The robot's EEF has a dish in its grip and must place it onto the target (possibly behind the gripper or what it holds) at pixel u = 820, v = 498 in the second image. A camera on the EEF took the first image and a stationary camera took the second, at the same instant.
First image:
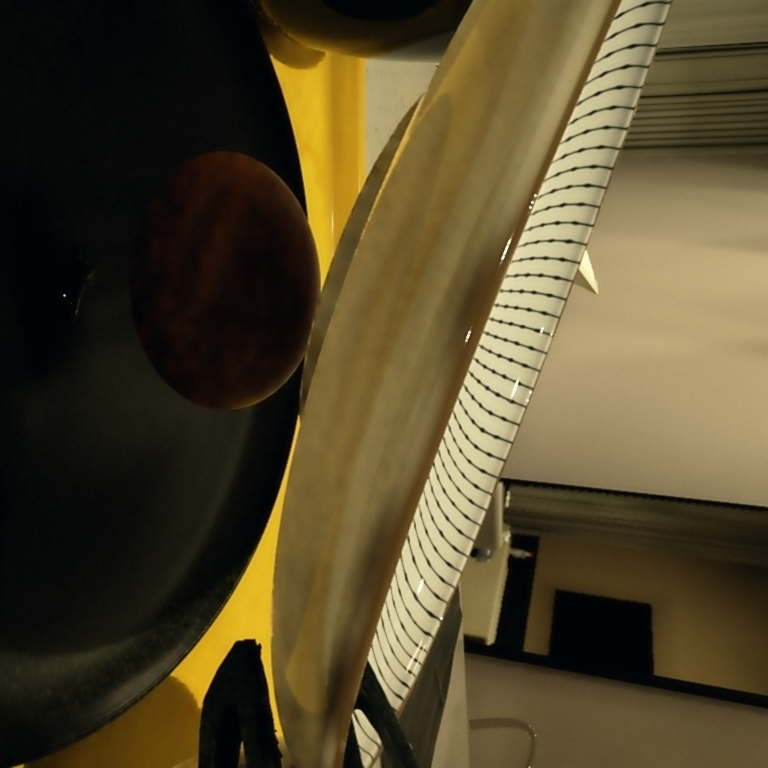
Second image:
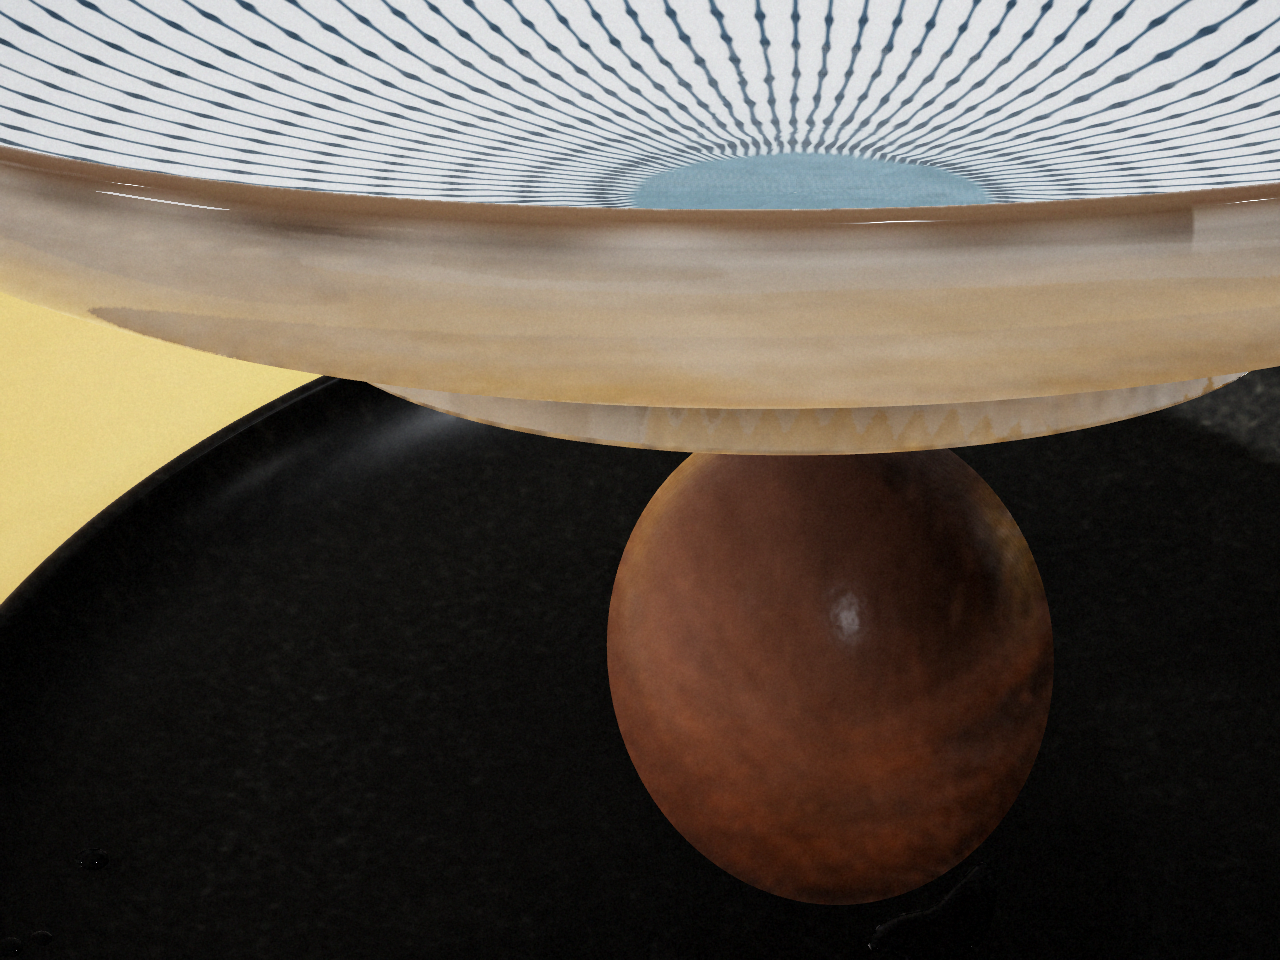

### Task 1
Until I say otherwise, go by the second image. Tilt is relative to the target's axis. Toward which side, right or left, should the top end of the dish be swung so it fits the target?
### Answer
left

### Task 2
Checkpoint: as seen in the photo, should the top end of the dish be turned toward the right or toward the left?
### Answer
left

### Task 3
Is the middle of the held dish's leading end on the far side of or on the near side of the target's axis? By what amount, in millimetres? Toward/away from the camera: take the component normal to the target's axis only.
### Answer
1 mm to the far side

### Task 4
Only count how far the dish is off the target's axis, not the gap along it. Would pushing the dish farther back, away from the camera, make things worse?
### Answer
Yes

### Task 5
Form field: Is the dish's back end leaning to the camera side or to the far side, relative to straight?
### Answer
The back end leans 16° to the far side.

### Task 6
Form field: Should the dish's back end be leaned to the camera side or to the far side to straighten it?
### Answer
The back end should be leaned 16° to the camera side.

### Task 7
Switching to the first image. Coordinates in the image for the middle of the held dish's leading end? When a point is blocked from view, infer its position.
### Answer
(397, 285)

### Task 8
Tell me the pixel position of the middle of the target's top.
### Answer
(306, 277)

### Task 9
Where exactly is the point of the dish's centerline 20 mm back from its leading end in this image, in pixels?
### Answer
(484, 315)

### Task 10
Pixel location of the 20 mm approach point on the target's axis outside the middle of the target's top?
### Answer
(392, 279)

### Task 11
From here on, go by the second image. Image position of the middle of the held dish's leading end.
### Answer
(794, 301)

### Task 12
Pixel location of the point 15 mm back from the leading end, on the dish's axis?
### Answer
(797, 136)

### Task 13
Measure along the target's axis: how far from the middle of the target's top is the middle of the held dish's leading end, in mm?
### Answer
21 mm

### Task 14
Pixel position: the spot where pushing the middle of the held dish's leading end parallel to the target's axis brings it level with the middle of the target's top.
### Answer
(804, 489)

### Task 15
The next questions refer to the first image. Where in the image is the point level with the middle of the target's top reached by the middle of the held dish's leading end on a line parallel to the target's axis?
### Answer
(309, 282)

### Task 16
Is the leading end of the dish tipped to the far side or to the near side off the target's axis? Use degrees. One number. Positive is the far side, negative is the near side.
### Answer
0

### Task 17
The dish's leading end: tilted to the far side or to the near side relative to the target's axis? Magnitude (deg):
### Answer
0°

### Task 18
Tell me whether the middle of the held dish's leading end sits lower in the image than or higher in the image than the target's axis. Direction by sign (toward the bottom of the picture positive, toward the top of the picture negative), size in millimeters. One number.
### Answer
1

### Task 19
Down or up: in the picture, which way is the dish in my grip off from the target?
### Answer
down
